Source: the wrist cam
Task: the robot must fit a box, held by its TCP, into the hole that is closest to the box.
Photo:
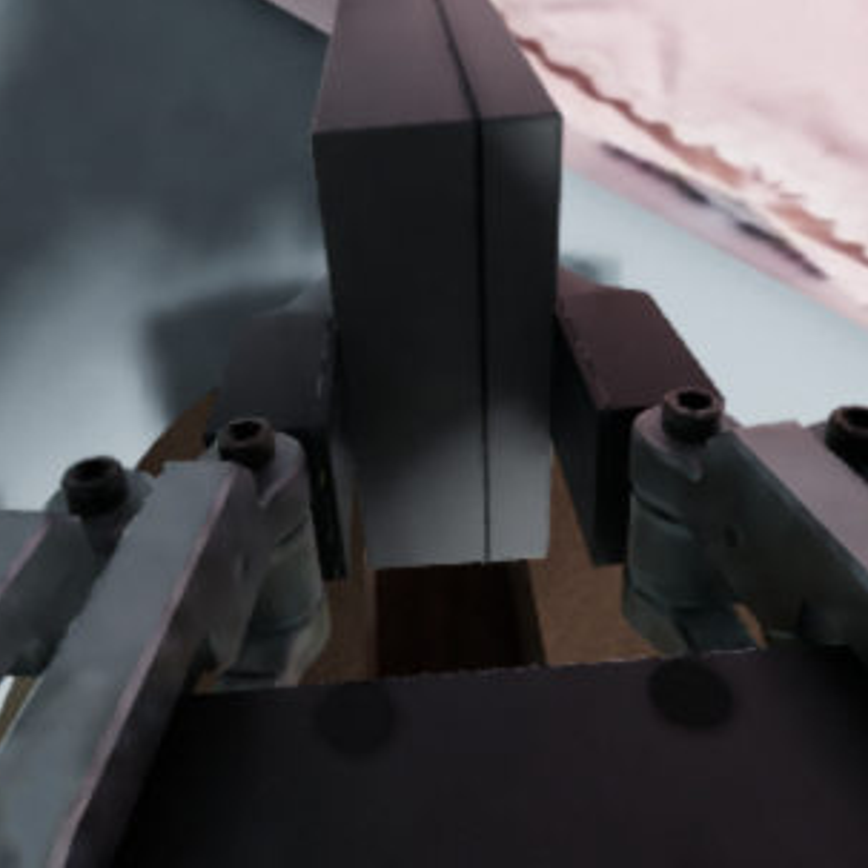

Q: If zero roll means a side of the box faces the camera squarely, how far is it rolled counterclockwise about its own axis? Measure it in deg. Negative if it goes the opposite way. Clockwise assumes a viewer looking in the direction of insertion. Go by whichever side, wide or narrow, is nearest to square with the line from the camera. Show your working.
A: Across its leading end, its midline runs from [369, 410] to [511, 400]
Square to the camera, that would run from [369, 408] to [512, 401]
So it's rolled about 2° counterclockwise
=> 2
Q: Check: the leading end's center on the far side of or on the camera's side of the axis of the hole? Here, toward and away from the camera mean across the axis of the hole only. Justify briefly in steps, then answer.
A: Leading end at [440, 405], hole at [442, 534]
Gap along the axis ≈ 11.1 mm
Pushed straight in, it lands at [441, 444]
Its miss has a component of 89.8 px away from the camera
Scale that way ≈ 4.04 px/mm
Offset = 89.8 / 4.04 = 22.2 mm
=> far side
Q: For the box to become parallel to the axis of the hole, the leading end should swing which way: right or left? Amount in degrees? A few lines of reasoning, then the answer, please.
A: Leading end at [440, 405]
50 mm back along its center line: [426, 164]
If it were straight, that would be at [432, 177]
The difference has a component of 5.5 px left
At about 6.23 px/mm, that's 5.5 / 6.23 = 0.9 mm
Its rear end leans asin(0.9 / 50) = 1° that way, so its leading end points right
=> 1 degree left
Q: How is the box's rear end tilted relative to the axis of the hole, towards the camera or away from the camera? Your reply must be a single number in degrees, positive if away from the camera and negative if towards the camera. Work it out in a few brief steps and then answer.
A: If it were straight, the box would be seen about 46° from end-on
It's seen about 52° from end-on
Its rear end leans 52 - 46 = 6° away from the camera, so its leading end points towards the camera
=> 6
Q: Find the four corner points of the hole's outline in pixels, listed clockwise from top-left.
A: [363, 388], [492, 379], [565, 760], [366, 772]
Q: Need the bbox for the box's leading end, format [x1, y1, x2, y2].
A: [367, 296, 549, 572]
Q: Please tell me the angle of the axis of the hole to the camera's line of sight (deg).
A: 37
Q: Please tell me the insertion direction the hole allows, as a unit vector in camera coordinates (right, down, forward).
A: [0.06, 0.79, 0.62]
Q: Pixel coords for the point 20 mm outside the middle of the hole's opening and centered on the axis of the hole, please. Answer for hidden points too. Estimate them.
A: [440, 460]
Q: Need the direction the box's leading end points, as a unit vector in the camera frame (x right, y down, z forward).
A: [0.08, 0.85, 0.53]
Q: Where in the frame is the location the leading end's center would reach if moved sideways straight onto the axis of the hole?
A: [441, 494]
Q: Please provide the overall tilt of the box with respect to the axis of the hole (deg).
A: 6
